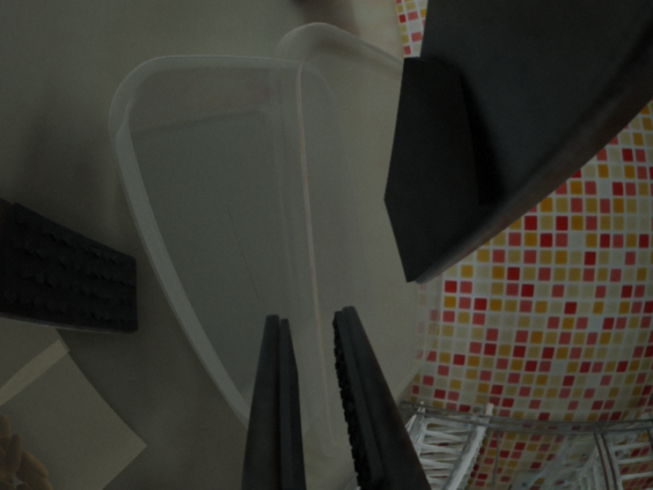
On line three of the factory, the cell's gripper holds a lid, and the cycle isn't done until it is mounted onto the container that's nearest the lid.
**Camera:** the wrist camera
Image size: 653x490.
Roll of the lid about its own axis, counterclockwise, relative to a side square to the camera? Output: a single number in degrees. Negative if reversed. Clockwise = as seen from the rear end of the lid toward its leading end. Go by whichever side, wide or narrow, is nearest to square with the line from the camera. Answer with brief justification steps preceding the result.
Across its leading end, its midline runs from (382, 55) to (388, 398)
Square to the camera, that would run from (415, 84) to (354, 428)
So it's rolled about 22° counterclockwise
Answer: 22

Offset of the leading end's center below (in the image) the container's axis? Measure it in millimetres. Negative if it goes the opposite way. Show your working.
Leading end at (393, 257), container at (301, 258)
Gap along the axis ≈ 32.5 mm
Pushed straight on, it lands at (329, 254)
Its miss has a component of 5.3 px up in the image
Scale that way ≈ 2.21 px/mm
Offset = 5.3 / 2.21 = 2.4 mm
Answer: -2.4

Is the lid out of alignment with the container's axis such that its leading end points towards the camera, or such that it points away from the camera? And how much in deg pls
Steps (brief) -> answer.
If it were straight, the lid would be seen about 71° from end-on
It's seen about 64° from end-on
Its rear end leans 71 - 64 = 7° towards the camera, so its leading end points away from the camera
Answer: Away, 7 degrees

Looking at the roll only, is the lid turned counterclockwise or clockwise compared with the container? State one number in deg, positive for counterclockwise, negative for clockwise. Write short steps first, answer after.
Across its leading end, its midline runs from (382, 55) to (388, 398)
Matched to the container, that would run from (363, 48) to (400, 382)
So it's rolled about 9° clockwise
Answer: -9

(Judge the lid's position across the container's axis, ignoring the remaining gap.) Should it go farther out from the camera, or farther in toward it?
Farther in toward the camera, 22.3 mm.

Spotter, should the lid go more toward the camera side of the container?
Yes

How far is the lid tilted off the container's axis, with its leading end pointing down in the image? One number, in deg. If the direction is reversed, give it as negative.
-7

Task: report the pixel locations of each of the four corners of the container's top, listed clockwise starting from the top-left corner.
(97, 59), (327, 64), (378, 325), (280, 468)

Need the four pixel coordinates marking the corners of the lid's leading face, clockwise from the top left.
(264, 7), (433, 83), (430, 345), (317, 470)

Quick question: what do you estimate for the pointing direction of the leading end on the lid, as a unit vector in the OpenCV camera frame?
[-0.75, -0.12, 0.65]
